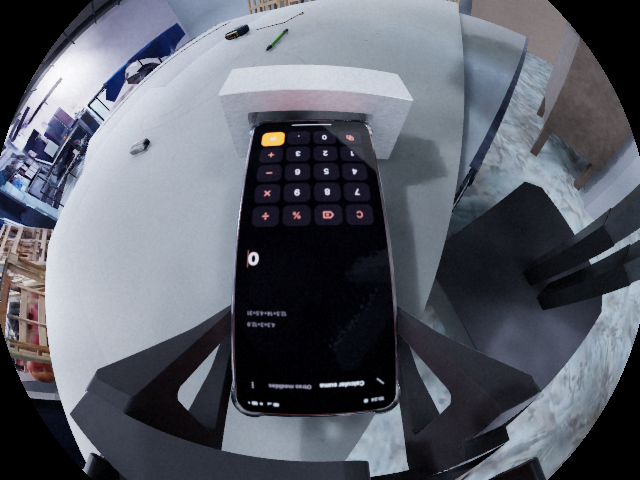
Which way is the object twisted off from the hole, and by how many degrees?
Counterclockwise, 3°
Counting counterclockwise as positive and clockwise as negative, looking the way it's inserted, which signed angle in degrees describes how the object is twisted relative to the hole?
3°
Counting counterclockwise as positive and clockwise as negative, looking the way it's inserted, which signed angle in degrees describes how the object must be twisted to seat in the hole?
-3°
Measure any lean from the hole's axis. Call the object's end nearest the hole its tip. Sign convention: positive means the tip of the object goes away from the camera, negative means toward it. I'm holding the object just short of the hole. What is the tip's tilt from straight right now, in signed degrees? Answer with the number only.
-4
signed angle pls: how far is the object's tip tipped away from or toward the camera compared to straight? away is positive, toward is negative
-4°
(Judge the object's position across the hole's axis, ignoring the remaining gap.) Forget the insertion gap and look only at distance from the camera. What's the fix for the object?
Move it toward the camera.
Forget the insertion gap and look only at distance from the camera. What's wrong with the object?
Too far from the camera.
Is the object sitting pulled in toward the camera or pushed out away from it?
Pushed out away from the camera, 1.7 mm.
